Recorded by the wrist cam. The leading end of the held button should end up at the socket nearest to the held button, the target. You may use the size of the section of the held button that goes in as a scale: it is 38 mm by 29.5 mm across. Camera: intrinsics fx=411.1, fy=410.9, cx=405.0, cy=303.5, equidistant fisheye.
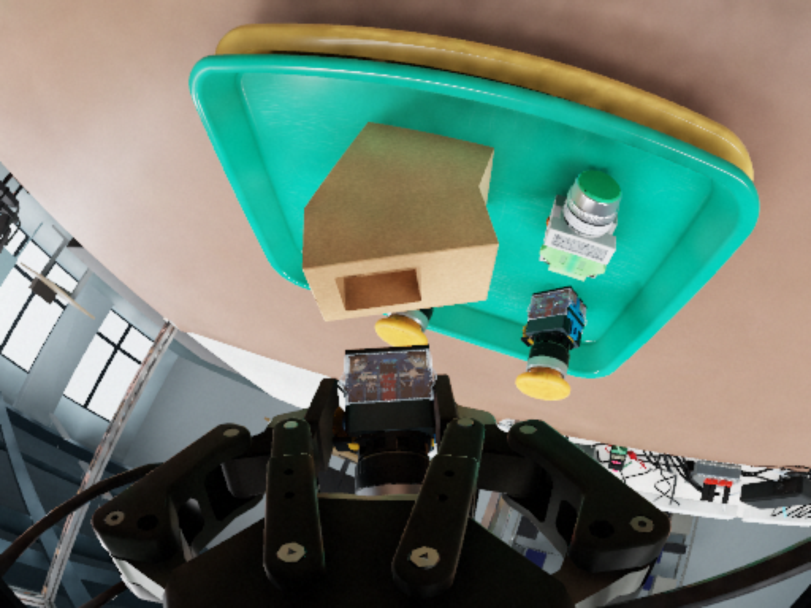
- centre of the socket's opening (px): (380, 290)
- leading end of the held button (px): (389, 364)
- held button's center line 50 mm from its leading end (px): (394, 476)
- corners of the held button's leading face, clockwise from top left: (345, 349), (428, 343), (428, 378), (354, 383)
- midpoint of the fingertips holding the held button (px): (385, 396)
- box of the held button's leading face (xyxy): [345, 343, 428, 383]
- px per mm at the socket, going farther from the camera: 1.2
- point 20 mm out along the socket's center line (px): (384, 327)
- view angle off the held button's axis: 59°
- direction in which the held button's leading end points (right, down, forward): [-0.06, -0.77, 0.64]
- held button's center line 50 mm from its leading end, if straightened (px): (403, 479)
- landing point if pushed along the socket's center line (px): (380, 292)
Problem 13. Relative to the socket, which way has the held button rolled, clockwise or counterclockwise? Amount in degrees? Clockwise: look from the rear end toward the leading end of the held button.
clockwise, 1°
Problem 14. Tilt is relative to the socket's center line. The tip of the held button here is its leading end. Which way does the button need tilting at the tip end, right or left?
Left
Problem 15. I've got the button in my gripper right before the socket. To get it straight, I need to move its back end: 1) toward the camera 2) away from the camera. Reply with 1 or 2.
2
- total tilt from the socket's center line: 9°
